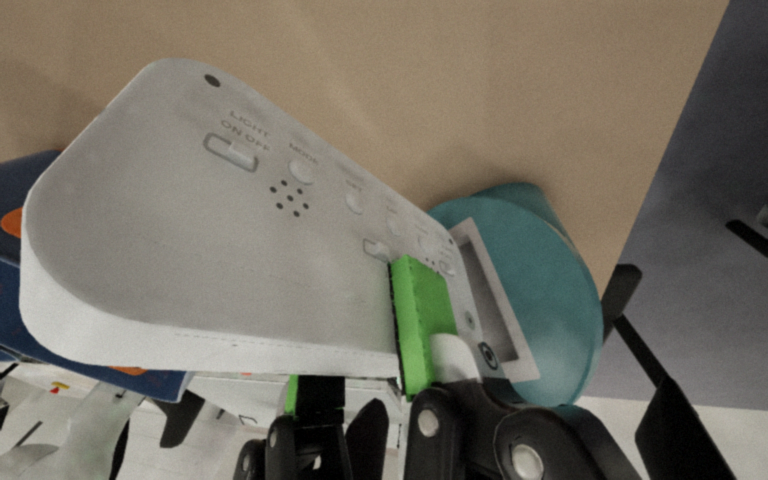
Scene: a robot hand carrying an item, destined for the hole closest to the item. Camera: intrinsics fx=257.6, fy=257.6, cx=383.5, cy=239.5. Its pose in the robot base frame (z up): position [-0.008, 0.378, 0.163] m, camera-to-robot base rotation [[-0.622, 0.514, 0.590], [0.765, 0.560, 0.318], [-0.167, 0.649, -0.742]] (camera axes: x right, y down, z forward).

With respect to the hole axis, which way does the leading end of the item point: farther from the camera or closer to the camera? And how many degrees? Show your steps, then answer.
Leading end at (435, 303)
50 mm back along its center line: (370, 280)
If it were straight, that would be at (363, 303)
The difference has a component of 4.4 px closer to the camera
At about 1.44 px/mm, that's 4.4 / 1.44 = 3.1 mm
Its tail end leans asin(3.1 / 50) = 4° that way, so its leading end points farther from the camera
=> farther, 4 deg

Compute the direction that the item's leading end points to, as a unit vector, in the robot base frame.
[0.13, 0.93, -0.35]

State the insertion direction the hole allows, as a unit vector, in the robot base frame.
[0.00, 0.87, -0.50]

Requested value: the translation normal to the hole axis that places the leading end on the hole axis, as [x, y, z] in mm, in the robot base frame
[-1.9, 0.5, 0.9]

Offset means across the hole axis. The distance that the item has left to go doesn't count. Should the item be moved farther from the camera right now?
No

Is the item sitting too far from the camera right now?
Yes

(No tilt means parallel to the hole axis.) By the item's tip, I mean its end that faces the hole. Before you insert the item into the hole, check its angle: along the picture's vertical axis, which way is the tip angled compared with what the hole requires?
Down

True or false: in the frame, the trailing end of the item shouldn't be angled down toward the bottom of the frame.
False

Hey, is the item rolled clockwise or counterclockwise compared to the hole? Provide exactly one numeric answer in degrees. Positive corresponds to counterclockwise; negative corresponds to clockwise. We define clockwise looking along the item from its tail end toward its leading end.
-1

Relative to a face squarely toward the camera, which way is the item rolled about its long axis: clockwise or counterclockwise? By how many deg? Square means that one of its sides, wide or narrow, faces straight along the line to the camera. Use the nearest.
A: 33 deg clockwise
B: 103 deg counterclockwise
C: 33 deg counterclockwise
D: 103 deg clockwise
C

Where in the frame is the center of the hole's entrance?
(453, 304)

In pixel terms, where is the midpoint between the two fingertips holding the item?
(363, 288)

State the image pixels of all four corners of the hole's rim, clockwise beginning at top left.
(408, 267), (467, 232), (520, 361), (438, 377)

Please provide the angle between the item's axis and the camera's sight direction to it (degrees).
35 deg

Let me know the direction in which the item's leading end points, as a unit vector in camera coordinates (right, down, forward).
[0.69, 0.36, 0.63]

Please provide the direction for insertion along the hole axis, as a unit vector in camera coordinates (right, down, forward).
[0.75, 0.17, 0.64]

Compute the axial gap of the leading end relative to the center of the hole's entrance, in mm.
13.8 mm

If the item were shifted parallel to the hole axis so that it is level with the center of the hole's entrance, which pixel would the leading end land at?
(450, 304)

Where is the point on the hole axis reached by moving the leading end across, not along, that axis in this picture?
(438, 304)
